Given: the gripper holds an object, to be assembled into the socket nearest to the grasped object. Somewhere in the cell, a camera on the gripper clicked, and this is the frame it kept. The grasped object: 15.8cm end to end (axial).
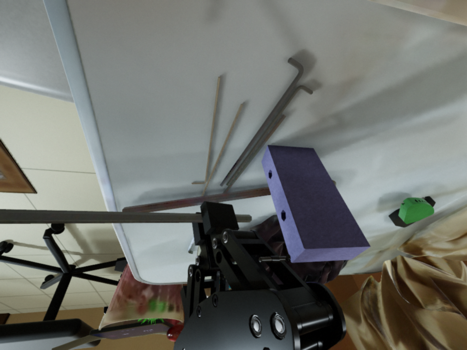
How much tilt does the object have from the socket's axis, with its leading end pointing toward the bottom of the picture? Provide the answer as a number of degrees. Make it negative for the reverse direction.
1
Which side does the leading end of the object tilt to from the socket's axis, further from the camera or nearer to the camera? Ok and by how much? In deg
24 degrees further
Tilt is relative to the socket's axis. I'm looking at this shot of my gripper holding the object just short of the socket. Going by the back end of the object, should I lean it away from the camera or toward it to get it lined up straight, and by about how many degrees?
Away from the camera, 24°
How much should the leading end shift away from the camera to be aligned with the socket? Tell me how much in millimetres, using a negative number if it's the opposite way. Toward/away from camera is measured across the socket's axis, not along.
0.3
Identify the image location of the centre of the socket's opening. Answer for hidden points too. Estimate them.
(283, 215)
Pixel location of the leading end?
(249, 218)
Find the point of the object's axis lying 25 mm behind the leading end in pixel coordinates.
(219, 218)
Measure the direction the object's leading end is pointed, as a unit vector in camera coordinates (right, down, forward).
[0.80, 0.13, 0.58]
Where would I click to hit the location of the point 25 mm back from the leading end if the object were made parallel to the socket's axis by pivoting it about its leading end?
(213, 218)
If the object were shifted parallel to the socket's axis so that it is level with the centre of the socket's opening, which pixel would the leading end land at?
(283, 218)
